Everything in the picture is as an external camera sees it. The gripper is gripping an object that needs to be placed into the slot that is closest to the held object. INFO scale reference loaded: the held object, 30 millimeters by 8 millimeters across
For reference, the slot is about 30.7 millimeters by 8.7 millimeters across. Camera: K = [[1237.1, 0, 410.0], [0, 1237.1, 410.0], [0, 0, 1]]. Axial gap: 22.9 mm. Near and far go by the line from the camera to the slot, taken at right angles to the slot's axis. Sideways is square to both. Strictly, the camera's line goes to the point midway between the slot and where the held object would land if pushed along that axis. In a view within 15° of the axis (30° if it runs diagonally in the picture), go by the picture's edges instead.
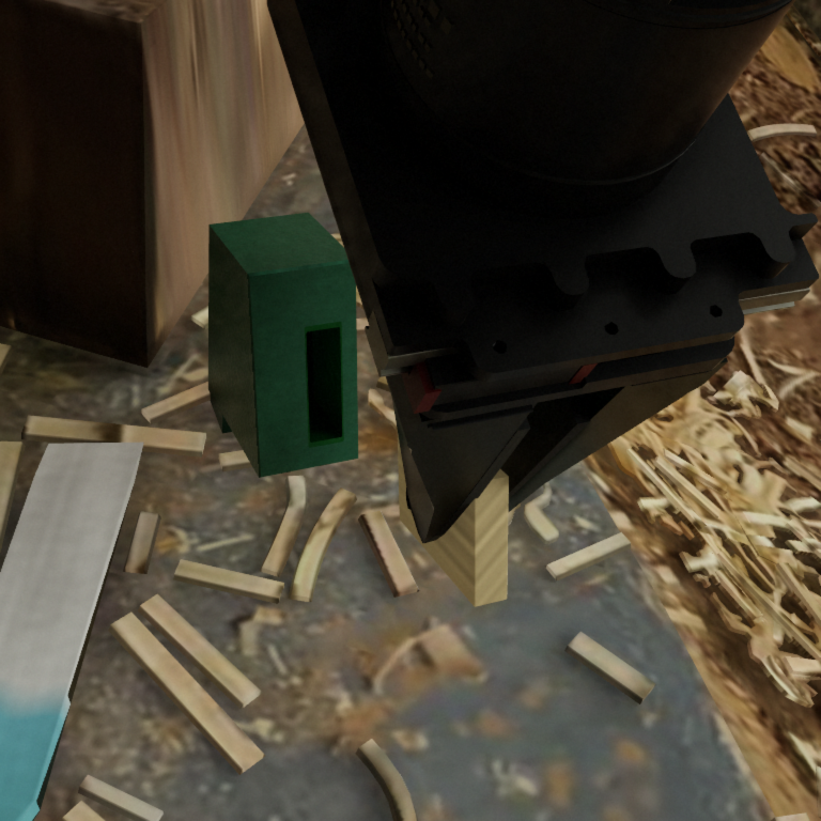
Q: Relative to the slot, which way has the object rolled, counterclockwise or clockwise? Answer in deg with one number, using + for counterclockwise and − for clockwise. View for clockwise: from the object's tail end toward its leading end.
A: -0.4
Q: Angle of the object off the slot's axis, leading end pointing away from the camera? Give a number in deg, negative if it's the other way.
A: 4.2
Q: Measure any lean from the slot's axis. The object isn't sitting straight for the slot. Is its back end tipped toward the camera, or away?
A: Toward
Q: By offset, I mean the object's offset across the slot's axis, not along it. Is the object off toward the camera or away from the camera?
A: away from the camera
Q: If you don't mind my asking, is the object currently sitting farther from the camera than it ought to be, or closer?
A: farther
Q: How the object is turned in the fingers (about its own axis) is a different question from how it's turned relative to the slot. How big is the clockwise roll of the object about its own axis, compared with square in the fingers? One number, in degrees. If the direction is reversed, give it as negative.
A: 0.2
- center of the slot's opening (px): (324, 385)
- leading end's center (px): (413, 461)
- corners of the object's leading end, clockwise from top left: (396, 407), (427, 401), (429, 513), (399, 519)
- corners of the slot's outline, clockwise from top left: (306, 332), (340, 326), (342, 436), (309, 442)
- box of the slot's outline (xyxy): [306, 326, 342, 442]
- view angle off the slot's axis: 31.7 deg
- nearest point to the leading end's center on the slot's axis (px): (356, 426)
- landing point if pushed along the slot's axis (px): (379, 420)
